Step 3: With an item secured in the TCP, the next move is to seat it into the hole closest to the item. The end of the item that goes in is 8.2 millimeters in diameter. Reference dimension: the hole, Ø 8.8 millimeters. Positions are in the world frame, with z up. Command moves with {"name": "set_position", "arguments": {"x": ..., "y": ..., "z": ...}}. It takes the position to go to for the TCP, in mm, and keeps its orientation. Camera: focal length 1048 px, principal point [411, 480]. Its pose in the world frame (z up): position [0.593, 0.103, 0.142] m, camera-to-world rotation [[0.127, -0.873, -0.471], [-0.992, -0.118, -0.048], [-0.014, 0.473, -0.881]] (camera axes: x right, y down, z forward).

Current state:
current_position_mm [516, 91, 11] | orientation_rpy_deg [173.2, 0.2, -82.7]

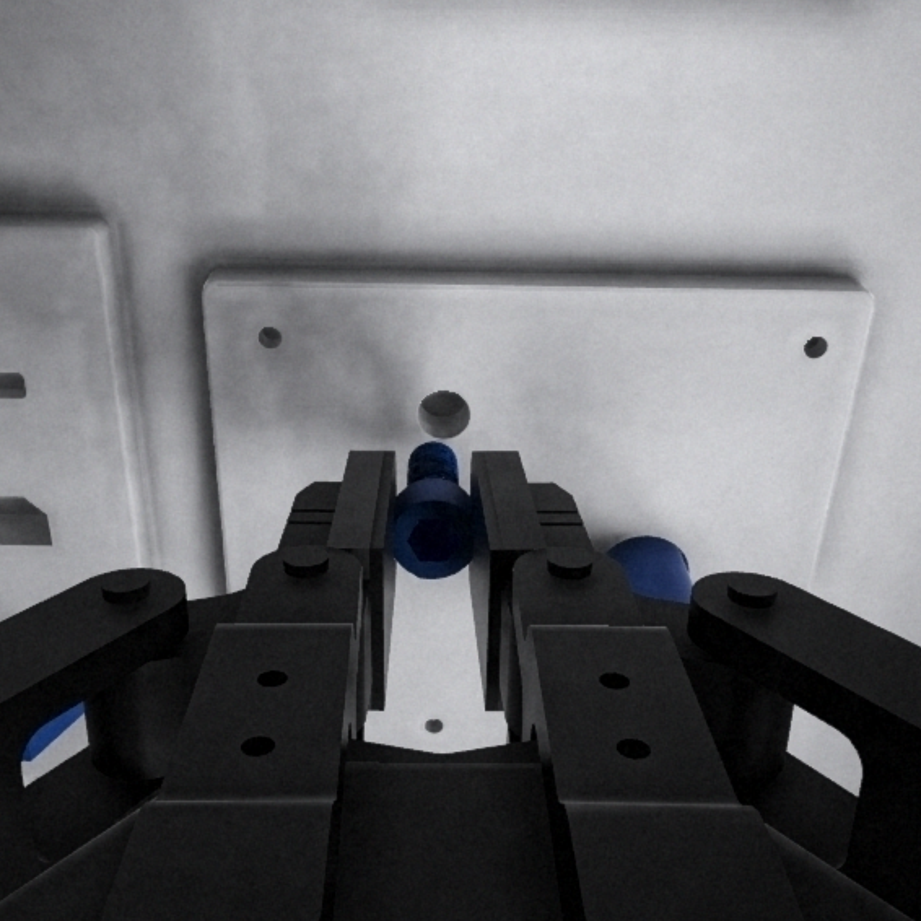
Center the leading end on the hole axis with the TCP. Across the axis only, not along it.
{"name": "set_position", "arguments": {"x": 521, "y": 90, "z": 11}}
